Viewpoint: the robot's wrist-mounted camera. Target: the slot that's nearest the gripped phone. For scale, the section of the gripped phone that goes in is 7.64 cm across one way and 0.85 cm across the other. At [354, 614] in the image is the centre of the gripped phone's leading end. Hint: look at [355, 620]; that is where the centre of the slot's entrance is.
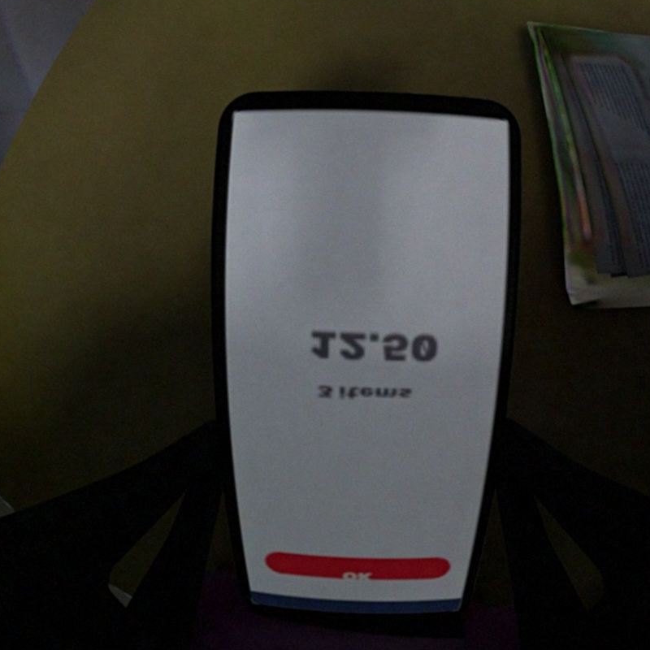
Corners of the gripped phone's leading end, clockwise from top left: [259, 597], [451, 604], [455, 620], [254, 613]
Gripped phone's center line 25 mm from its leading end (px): [356, 566]
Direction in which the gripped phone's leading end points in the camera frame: [-0.03, 1.00, 0.04]
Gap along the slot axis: 4.8 mm
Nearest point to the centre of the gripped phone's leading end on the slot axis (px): [355, 614]
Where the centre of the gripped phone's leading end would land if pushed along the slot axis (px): [354, 620]
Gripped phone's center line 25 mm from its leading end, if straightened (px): [355, 577]

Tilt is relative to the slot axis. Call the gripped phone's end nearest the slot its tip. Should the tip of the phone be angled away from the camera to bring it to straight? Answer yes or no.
yes

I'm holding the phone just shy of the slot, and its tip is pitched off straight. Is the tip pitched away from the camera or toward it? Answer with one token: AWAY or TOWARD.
TOWARD

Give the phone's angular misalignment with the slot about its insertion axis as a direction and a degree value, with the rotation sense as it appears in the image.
anticlockwise 6 deg

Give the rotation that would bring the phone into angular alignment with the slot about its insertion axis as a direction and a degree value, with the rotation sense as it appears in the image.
clockwise 6 deg

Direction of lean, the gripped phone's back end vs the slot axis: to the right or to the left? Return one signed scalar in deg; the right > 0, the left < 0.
0

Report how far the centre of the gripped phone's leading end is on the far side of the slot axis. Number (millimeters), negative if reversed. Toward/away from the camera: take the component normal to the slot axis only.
+0.2
